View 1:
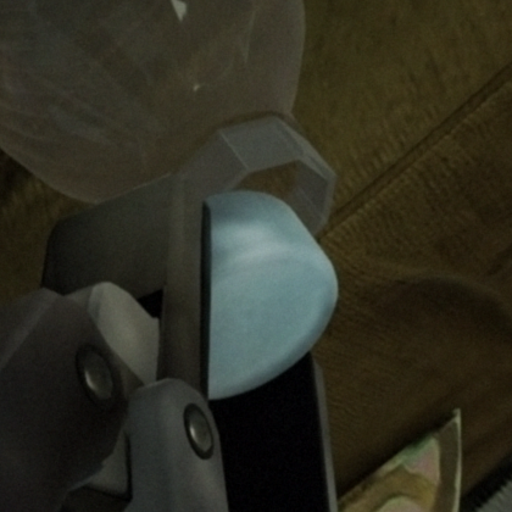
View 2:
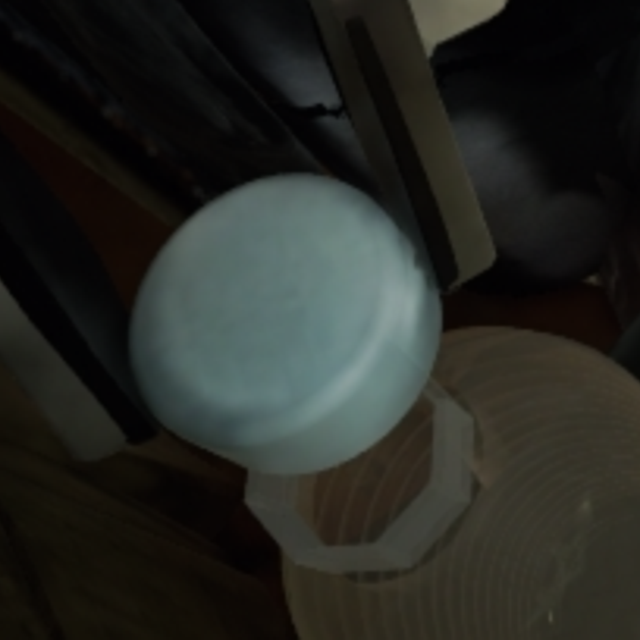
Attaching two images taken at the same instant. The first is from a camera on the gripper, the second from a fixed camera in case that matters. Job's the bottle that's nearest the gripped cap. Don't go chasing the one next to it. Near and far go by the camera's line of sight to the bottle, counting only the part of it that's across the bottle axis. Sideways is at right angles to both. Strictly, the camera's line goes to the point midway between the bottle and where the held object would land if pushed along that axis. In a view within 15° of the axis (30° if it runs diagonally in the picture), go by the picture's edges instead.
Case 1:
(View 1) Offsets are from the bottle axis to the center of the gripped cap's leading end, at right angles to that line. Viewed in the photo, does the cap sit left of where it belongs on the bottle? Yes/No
Yes
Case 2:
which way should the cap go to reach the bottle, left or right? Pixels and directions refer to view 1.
right
